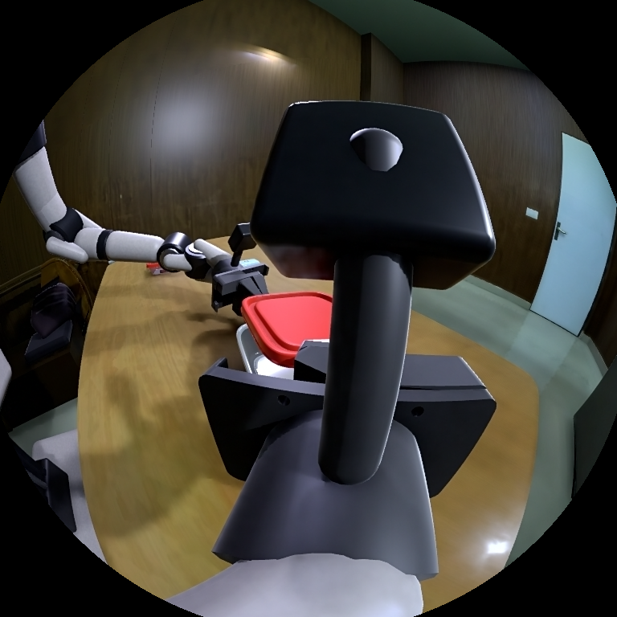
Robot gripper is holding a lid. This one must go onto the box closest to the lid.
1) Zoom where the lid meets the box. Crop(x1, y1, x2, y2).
crop(160, 220, 430, 490)
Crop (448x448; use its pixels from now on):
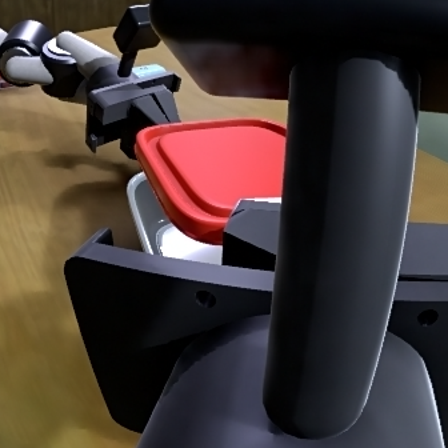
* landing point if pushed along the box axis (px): (239, 216)
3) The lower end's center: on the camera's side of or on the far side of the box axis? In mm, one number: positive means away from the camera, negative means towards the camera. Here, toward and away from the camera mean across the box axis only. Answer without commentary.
0.1
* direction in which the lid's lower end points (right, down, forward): [-0.05, 0.94, 0.33]
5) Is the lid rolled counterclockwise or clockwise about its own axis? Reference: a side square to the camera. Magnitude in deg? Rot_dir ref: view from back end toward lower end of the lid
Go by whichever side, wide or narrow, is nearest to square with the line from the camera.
counterclockwise, 27 degrees
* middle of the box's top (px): (223, 215)
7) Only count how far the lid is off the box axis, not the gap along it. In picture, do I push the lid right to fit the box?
No
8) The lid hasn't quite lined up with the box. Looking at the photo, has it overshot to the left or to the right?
It has overshot to the right.
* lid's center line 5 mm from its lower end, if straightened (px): (243, 159)
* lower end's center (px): (243, 166)
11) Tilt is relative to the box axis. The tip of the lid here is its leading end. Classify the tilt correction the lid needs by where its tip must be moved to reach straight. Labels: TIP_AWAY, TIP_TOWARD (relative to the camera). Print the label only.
TIP_AWAY
